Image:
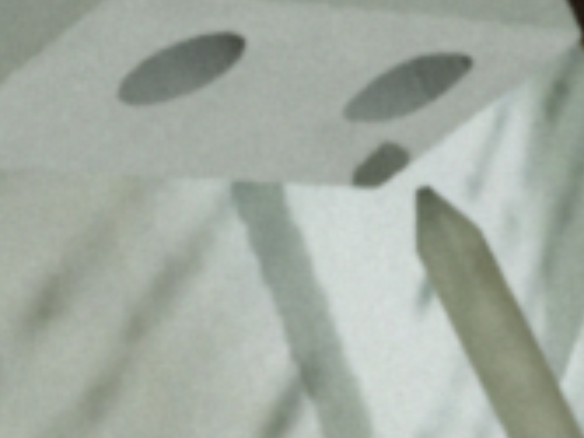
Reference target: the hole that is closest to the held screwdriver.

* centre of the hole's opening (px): (407, 88)
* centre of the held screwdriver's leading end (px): (422, 188)
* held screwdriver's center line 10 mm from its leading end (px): (473, 291)
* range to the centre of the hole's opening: 41.1 cm
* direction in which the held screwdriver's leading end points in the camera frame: [-0.40, -0.84, 0.37]
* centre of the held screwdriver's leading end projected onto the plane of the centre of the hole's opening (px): (387, 113)
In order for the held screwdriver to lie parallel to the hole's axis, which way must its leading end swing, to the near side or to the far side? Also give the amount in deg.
0 degrees
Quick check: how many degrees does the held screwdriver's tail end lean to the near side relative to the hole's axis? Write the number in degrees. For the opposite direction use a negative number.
0
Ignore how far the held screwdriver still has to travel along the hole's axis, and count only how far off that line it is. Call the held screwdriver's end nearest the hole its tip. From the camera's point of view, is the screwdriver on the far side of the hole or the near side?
The far side
